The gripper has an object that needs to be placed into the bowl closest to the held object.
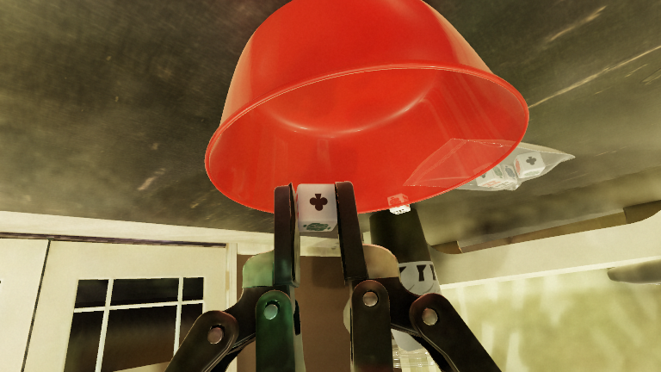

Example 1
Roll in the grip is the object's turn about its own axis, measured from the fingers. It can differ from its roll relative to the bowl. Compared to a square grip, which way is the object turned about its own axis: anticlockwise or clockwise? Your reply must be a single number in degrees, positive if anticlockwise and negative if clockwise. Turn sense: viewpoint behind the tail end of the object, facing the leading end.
-11
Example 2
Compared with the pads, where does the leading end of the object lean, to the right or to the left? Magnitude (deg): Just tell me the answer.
0 deg
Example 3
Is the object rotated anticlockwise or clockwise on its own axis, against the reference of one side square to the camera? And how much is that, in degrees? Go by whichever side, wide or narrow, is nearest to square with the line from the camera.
Clockwise, 9 deg
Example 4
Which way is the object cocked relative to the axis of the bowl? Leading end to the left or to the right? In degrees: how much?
Right, 2 deg
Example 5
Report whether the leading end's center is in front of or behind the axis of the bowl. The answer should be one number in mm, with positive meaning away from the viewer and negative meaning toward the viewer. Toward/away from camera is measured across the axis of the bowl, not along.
+8
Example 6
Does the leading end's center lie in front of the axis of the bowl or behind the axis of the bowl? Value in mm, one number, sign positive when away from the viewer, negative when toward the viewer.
+8
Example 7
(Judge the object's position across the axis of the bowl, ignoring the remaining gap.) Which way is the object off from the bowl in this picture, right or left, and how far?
Left, 21 mm
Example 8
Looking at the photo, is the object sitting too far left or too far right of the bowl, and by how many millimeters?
Too far left, 21 mm
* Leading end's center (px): (314, 190)
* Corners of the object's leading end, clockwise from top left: (297, 183), (336, 182), (329, 197), (294, 197)
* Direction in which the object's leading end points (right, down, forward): [-0.08, -0.92, 0.38]
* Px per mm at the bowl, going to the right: 2.5
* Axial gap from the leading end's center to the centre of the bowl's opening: 2 mm
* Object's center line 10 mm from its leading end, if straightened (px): (316, 213)
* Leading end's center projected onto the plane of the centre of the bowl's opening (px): (314, 185)
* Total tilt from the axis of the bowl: 2 deg
